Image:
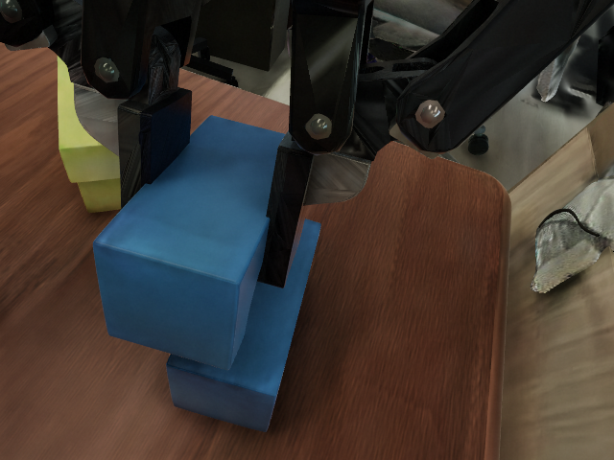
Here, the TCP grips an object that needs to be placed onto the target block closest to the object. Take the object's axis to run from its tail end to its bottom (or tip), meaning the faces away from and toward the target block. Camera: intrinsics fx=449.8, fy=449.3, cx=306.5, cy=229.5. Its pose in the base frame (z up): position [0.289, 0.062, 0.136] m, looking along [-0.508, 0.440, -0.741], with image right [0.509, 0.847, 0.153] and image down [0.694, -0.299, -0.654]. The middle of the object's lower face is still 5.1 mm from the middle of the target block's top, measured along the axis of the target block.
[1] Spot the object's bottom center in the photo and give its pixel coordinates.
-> (215, 266)
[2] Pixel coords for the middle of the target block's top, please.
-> (255, 283)
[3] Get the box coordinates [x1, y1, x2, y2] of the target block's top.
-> [162, 199, 323, 397]
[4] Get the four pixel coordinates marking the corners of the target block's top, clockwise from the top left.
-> (239, 199), (323, 222), (277, 397), (162, 366)
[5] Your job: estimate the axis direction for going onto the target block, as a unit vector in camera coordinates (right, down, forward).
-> [-0.15, 0.65, 0.74]
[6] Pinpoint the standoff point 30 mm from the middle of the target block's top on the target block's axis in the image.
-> (264, 211)
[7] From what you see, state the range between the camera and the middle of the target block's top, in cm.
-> 13.0 cm
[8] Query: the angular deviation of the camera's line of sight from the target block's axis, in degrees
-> 34
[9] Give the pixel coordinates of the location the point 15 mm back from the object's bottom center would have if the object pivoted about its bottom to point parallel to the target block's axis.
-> (216, 230)
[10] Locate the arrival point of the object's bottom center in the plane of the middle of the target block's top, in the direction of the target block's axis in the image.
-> (215, 276)
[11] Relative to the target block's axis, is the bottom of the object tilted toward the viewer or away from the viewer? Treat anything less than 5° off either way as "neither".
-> toward
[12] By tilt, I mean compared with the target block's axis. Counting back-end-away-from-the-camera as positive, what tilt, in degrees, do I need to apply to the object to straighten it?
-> -9 degrees
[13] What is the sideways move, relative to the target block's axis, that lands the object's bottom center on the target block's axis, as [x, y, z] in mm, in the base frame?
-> [6.6, 9.2, 0.0]
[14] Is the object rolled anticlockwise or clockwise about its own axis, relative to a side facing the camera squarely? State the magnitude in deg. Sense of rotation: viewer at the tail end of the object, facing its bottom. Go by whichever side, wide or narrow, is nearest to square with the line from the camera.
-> 18° clockwise
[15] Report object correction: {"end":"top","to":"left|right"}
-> {"end":"top","to":"left"}
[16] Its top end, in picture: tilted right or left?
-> right
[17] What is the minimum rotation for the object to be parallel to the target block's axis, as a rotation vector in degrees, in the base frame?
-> [6, 7, 0]
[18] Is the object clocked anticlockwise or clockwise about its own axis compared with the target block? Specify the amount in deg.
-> 1° clockwise
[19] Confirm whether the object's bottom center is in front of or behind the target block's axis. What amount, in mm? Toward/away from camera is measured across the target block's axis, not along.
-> 1.6 mm behind
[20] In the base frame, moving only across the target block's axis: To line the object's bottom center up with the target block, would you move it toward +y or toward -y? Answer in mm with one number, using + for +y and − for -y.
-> 9.2
